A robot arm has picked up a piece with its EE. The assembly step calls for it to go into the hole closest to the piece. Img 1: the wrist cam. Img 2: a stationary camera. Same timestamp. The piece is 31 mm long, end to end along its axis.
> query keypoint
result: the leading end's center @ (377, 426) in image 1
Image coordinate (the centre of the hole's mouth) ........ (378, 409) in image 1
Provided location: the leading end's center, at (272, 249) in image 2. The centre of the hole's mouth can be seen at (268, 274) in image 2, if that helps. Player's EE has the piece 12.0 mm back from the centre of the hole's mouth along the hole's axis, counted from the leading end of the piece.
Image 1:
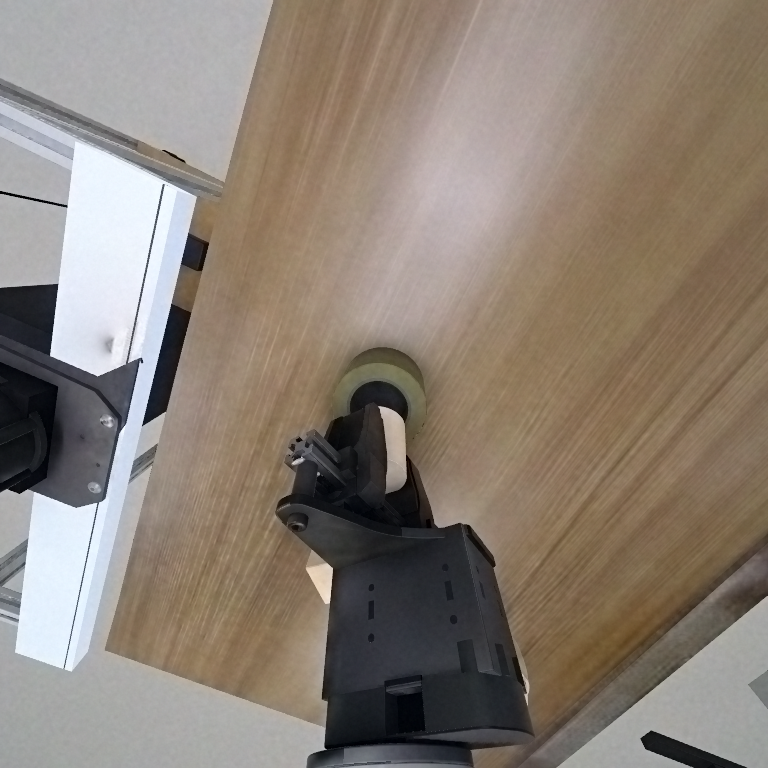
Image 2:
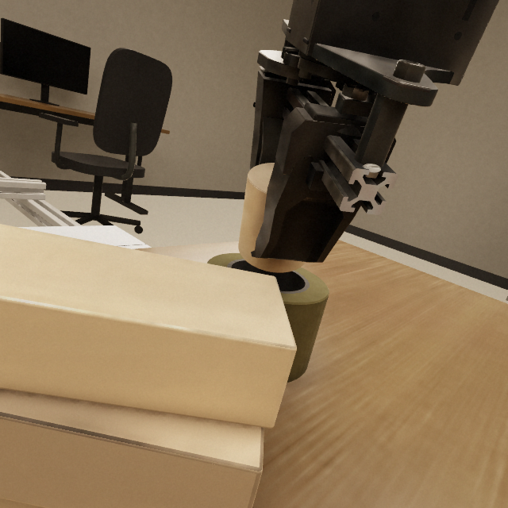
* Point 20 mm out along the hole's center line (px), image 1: (375, 426)
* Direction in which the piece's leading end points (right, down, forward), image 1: [0.03, -0.64, 0.77]
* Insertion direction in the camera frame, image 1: [0.06, -0.34, 0.94]
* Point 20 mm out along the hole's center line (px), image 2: (279, 229)
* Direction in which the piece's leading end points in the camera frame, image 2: [-0.13, 0.80, 0.59]
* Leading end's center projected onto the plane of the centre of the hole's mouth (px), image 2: (266, 277)
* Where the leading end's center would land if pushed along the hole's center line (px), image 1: (379, 416)

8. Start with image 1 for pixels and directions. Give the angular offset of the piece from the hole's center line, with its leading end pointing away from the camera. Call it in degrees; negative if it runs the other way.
-19

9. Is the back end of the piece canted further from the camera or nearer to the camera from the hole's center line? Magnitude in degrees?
Further, 19°

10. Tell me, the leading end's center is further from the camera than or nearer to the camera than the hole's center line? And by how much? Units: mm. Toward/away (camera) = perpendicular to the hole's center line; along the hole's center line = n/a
Further, 4 mm

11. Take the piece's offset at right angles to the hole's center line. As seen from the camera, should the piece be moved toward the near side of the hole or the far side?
near

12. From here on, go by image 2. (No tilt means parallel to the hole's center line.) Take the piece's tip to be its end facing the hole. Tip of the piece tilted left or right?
Right

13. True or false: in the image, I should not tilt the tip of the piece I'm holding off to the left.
False
